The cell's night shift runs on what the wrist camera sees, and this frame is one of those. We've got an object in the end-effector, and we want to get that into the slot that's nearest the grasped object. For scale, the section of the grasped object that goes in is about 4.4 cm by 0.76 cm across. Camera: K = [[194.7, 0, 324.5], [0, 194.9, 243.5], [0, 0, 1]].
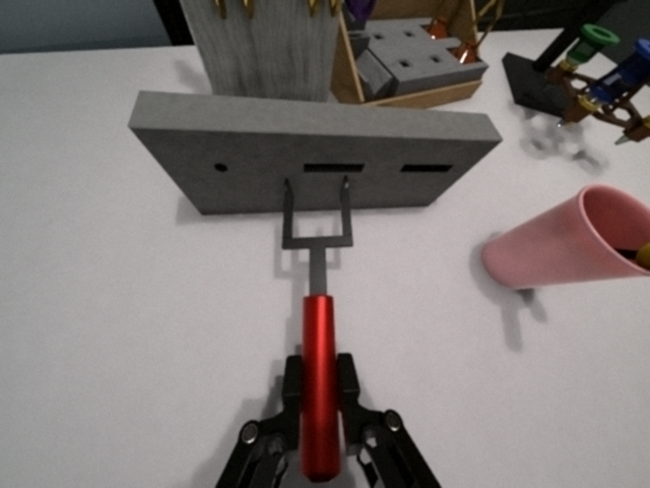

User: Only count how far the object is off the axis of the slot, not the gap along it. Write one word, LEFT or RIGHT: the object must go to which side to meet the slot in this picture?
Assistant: RIGHT
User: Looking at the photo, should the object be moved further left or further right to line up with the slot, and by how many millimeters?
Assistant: Further right, 14 mm
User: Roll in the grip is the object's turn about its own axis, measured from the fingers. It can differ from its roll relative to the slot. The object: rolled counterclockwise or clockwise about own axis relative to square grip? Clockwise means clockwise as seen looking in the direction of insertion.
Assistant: counterclockwise
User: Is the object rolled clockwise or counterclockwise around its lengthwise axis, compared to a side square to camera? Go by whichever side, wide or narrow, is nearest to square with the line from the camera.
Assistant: counterclockwise
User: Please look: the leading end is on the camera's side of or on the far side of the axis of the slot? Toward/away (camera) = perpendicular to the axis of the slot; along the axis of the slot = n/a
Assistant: camera's side
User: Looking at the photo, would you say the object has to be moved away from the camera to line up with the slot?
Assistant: Yes
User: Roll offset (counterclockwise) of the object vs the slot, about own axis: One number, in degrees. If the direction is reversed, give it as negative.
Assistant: +11
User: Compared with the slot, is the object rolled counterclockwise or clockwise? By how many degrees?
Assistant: counterclockwise, 11 degrees
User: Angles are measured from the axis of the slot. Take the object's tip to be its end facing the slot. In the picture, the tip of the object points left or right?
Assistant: right
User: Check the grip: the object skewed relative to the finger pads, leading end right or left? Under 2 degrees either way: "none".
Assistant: none
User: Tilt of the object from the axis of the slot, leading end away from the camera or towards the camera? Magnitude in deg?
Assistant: towards, 1 degree
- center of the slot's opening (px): (334, 168)
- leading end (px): (316, 177)
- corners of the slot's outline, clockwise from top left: (303, 163), (365, 163), (361, 172), (303, 172)
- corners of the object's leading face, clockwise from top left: (284, 177), (347, 173), (347, 177), (286, 181)
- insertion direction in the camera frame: [-0.13, -0.92, 0.36]
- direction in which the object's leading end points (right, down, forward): [-0.03, -0.94, 0.35]
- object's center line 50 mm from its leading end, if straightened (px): (325, 242)
